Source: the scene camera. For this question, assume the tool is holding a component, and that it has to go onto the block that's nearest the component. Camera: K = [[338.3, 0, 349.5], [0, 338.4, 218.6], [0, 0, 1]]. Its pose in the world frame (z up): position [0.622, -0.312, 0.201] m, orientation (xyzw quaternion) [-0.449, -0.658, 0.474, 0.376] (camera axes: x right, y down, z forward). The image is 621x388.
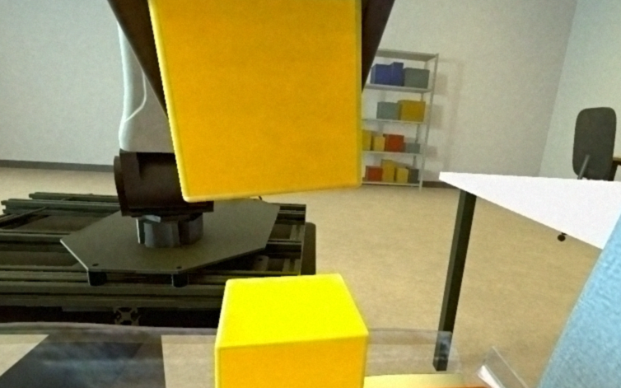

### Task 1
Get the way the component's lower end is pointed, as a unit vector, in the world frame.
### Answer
[-0.09, 0.06, -0.99]
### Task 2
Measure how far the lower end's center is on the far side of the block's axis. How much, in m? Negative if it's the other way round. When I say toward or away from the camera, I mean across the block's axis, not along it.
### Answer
-0.0019
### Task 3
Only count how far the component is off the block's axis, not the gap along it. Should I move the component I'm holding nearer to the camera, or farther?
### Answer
I should move it farther.
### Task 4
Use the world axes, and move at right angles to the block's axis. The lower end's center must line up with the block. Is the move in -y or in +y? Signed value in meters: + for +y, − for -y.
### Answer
0.0028
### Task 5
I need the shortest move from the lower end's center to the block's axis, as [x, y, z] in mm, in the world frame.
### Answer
[-3.7, 2.8, 0.0]
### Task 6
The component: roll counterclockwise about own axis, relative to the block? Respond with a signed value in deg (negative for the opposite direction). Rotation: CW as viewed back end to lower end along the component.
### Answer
2.1
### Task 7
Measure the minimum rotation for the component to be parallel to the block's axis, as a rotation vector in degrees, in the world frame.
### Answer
[-4, -5, 0]
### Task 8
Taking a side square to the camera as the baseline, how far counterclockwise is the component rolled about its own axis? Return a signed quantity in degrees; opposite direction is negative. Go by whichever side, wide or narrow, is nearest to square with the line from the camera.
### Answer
3.2
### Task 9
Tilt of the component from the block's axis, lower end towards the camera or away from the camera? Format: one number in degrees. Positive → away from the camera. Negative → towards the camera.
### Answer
2.8
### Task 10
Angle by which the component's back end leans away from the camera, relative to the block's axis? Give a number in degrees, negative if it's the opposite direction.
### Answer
-2.8
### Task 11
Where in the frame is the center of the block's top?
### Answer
(290, 301)
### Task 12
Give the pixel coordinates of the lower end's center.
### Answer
(272, 177)
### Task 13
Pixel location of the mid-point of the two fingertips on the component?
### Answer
(272, 123)
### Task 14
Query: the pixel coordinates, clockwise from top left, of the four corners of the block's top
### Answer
(226, 277), (341, 272), (373, 333), (211, 348)
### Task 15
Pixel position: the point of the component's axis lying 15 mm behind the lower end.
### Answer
(265, 98)
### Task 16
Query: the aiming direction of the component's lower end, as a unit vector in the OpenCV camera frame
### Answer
[0.02, 0.94, 0.33]
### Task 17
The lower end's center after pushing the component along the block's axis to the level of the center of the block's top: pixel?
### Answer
(271, 306)
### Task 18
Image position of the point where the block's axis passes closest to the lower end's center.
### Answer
(293, 176)
